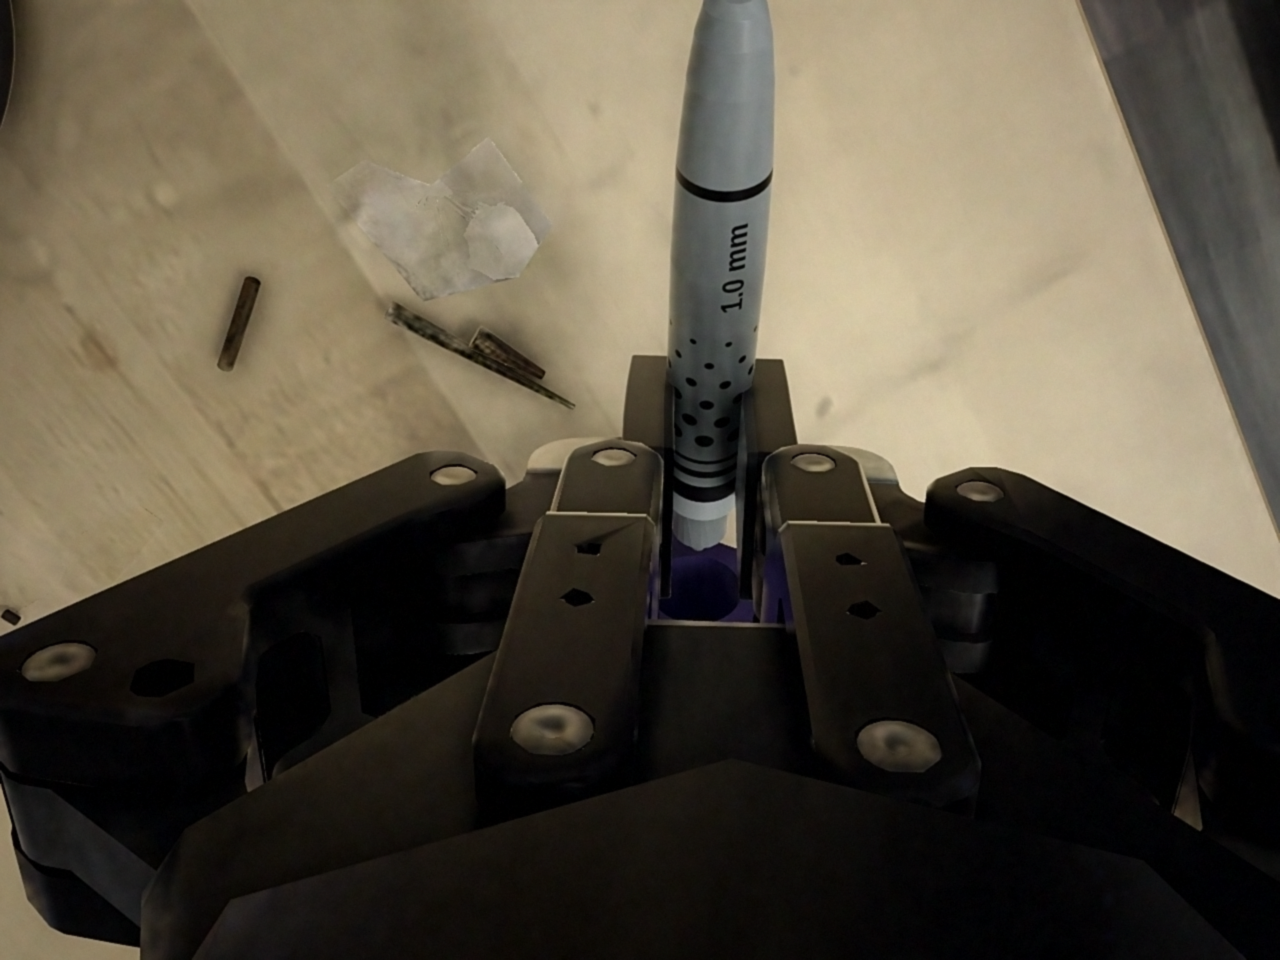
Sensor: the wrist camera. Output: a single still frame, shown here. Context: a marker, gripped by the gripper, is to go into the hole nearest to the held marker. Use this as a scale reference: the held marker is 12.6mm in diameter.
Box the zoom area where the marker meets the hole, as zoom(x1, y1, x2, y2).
zoom(500, 320, 940, 760)
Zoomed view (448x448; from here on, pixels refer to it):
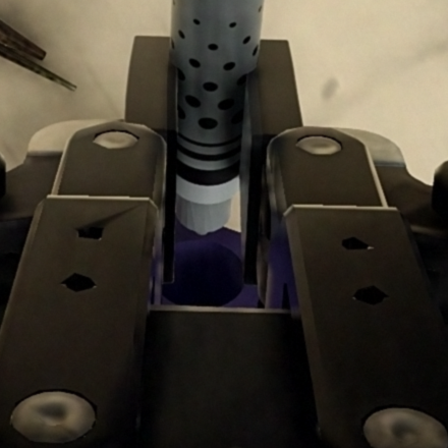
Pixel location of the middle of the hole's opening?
x=198, y=273
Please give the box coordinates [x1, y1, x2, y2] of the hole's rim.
[151, 239, 245, 309]
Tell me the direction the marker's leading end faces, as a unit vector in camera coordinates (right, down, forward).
[0.00, 0.61, 0.79]
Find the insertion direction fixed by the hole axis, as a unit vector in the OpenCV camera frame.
[-0.01, 0.74, 0.67]
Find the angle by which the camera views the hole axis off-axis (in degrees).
43
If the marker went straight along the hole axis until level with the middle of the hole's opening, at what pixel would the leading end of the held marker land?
x=201, y=240
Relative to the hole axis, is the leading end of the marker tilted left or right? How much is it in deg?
0°
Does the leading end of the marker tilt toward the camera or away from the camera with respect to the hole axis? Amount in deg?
11° away
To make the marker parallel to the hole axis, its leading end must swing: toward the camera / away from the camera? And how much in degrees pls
11° toward
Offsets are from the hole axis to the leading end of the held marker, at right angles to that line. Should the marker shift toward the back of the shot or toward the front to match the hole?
Toward the front
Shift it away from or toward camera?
Toward
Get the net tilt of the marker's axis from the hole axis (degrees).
11
